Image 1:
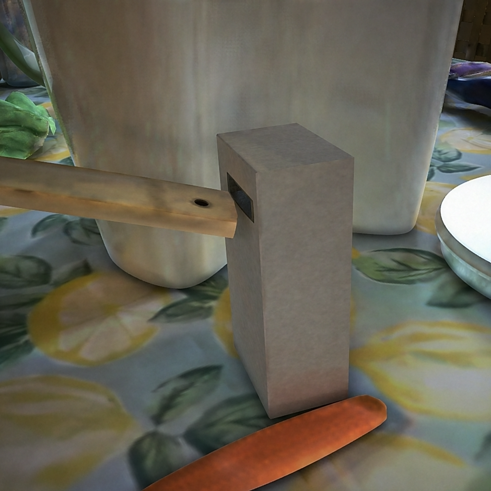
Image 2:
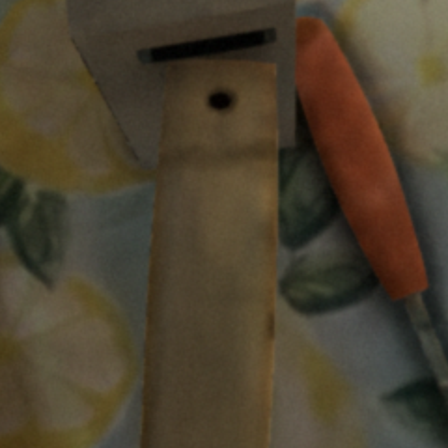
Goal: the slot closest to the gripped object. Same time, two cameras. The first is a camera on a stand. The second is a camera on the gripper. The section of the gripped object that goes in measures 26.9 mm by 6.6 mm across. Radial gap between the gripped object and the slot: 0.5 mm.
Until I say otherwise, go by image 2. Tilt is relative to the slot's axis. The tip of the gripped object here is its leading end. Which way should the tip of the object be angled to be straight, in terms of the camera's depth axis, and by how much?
Toward the camera, 16°

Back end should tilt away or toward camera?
away

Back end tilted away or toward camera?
toward

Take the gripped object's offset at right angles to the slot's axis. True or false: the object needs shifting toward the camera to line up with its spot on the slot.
True

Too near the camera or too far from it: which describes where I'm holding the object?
Too far from it.

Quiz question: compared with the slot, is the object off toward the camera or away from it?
Away from it

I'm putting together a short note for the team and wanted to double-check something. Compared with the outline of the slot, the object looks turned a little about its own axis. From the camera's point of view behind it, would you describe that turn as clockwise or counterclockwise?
Clockwise

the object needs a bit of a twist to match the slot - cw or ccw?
ccw

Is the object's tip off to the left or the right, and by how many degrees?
The right, 8°

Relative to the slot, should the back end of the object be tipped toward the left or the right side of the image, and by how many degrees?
Toward the right side, 8 degrees

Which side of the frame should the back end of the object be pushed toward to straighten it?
Right

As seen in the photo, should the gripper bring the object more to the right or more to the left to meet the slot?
It should bring it more to the left.

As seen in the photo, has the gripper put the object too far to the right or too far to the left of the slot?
It has put it too far to the right.

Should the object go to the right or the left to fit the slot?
It should go to the left.
